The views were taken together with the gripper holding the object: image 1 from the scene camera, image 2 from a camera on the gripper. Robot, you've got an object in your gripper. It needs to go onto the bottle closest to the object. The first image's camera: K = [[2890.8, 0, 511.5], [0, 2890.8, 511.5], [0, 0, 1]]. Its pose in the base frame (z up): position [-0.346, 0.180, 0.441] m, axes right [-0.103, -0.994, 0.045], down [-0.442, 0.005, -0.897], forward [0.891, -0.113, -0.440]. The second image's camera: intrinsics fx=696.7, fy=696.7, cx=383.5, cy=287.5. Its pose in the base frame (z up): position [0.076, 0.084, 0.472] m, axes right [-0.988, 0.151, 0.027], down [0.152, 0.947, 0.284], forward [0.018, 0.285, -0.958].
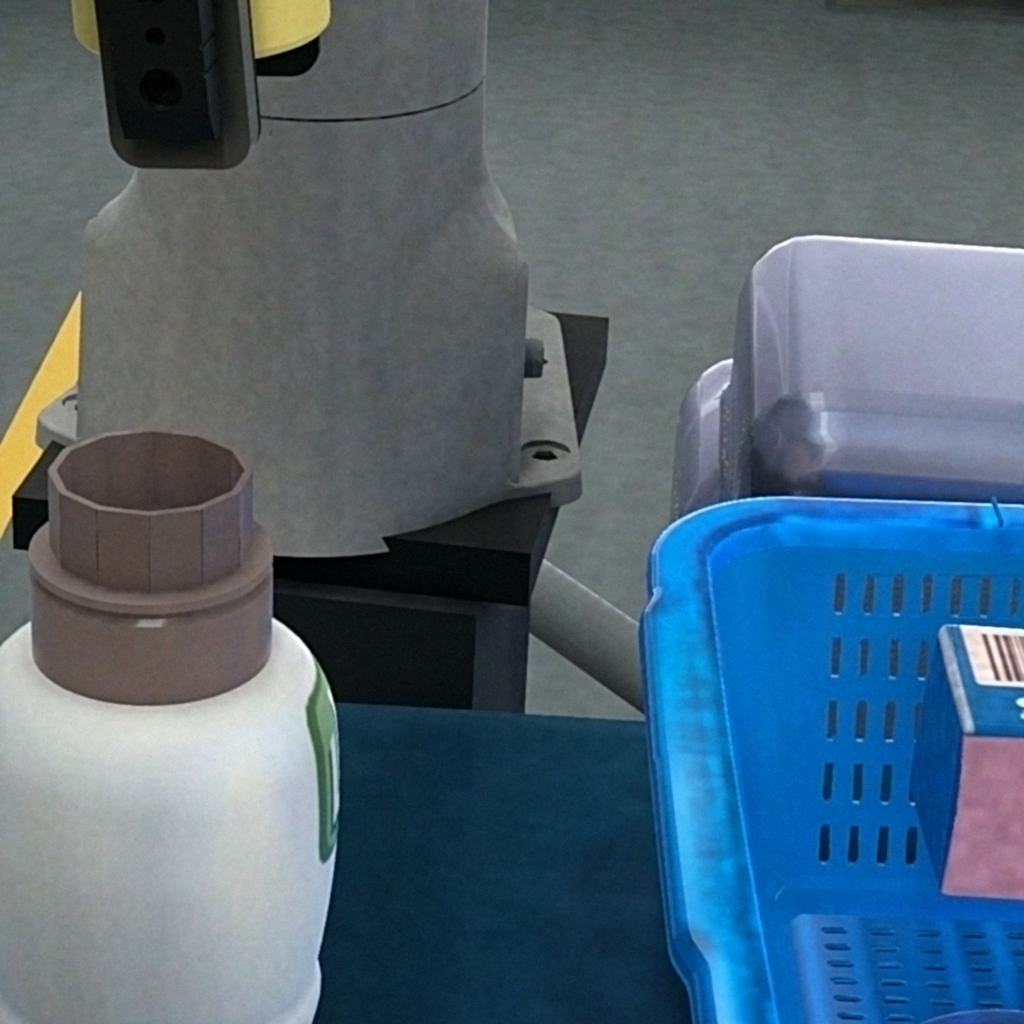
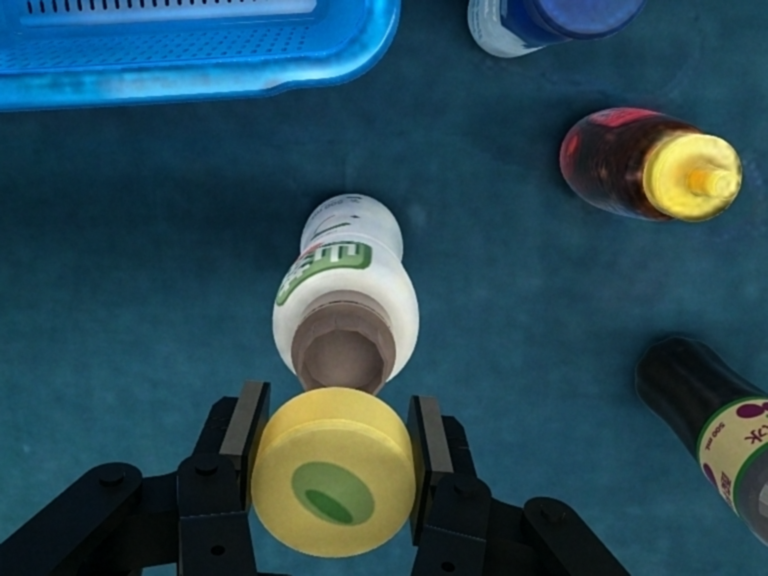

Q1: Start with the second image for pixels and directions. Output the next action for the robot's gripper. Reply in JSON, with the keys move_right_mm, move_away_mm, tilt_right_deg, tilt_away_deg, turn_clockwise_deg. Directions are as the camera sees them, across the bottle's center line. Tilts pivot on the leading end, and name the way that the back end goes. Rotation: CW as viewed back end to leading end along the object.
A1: {"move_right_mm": -0.1, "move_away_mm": 9.3, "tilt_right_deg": 0, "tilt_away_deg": -4, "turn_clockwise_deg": 0}
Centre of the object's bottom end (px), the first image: (203, 30)
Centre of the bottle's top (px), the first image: (150, 470)
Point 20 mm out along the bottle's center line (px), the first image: (149, 361)
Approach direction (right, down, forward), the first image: [-0.05, 0.90, 0.44]
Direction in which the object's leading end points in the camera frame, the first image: [0.03, 0.90, 0.44]
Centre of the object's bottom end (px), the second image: (336, 451)
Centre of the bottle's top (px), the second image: (342, 368)
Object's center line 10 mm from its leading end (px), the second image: (334, 474)
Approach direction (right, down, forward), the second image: [-0.03, -0.28, 0.96]
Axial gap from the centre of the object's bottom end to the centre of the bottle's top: 78 mm
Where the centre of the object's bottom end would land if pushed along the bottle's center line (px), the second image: (344, 345)
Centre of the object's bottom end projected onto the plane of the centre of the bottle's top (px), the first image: (204, 475)
